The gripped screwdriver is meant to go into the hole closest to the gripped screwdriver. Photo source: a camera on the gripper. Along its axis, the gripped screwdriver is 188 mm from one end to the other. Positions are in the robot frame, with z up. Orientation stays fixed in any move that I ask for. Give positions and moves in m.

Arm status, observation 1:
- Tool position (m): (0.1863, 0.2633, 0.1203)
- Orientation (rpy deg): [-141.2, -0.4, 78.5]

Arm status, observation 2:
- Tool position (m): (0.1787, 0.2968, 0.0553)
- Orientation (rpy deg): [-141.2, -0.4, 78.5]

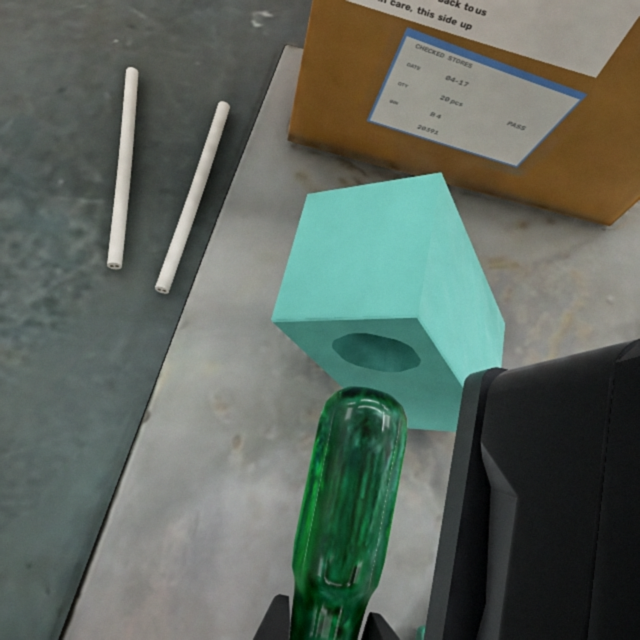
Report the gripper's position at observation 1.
(0.1863, 0.2633, 0.1203)

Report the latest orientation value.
[-141.2, -0.4, 78.5]

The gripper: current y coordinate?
0.2968 m
